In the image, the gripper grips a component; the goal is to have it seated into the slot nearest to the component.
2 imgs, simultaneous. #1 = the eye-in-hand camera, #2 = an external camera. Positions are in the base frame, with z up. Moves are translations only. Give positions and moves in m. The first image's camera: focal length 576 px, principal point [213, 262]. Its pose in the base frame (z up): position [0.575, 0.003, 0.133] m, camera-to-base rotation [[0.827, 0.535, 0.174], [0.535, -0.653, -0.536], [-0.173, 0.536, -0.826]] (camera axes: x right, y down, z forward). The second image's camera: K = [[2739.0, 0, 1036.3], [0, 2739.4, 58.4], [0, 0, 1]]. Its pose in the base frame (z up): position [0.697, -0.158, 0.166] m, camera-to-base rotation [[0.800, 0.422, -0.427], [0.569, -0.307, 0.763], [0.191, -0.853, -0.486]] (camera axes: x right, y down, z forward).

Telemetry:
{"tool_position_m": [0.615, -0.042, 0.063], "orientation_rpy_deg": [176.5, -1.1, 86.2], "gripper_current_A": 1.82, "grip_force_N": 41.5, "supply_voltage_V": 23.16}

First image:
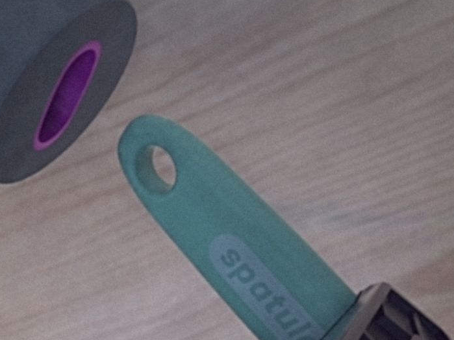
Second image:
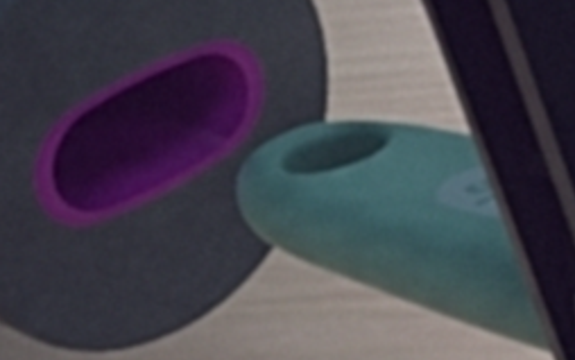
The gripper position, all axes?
[0.615, -0.042, 0.063]
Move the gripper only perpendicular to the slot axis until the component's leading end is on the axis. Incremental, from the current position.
[0.000, -0.002, 0.001]
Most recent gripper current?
1.82 A
